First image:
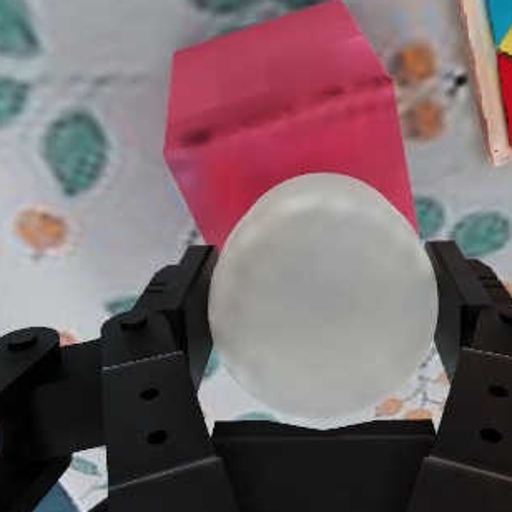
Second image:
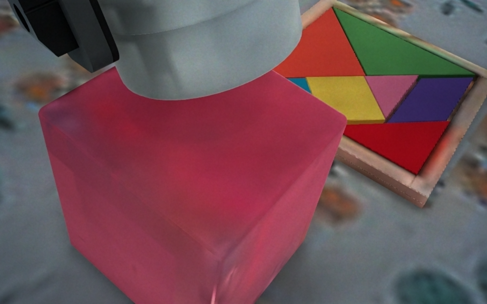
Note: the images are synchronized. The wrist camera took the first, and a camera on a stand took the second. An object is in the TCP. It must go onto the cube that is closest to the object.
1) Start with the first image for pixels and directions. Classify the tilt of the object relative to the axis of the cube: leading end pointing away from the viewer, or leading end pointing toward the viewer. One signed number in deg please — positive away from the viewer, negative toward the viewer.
24
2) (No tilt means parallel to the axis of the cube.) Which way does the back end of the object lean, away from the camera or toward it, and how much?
Toward the camera, 24 degrees.
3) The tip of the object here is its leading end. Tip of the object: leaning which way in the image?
Right
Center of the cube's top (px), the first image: [306, 207]
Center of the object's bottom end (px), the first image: [320, 262]
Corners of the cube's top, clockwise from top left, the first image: [157, 149], [392, 77], [427, 255], [237, 311]
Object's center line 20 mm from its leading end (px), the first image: [320, 293]
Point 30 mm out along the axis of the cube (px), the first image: [323, 278]
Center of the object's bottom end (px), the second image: [211, 51]
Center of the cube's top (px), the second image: [204, 114]
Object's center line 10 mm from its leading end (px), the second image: [200, 16]
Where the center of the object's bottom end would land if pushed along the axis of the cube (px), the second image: [205, 114]
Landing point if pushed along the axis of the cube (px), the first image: [307, 208]
